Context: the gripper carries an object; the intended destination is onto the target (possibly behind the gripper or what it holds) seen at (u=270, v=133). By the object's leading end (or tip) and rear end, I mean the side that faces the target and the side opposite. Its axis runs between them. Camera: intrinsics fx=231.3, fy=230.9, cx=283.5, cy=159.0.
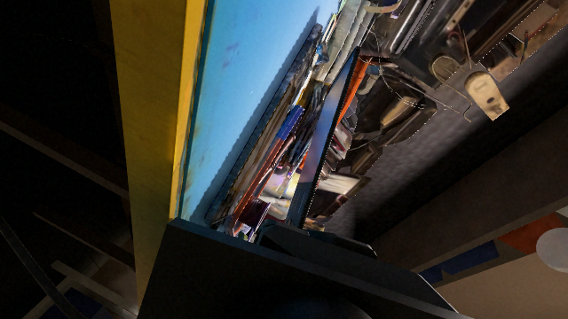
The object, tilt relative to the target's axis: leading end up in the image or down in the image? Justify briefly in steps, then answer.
Leading end at (311, 155)
10 mm back along its center line: (322, 159)
If it were straight, that would be at (322, 161)
The difference has a component of 1.8 px up in the image
At about 1.21 px/mm, that's 1.8 / 1.21 = 1.5 mm
Its rear end leans asin(1.5 / 10) = 9° that way, so its leading end points down in the image
So: down

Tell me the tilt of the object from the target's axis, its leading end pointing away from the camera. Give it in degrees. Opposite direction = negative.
-4
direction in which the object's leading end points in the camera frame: [-0.94, -0.33, -0.03]

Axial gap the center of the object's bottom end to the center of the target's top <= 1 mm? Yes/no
no
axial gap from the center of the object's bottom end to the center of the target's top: 38.4 mm
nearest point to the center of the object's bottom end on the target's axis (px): (311, 155)
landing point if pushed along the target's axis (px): (270, 133)
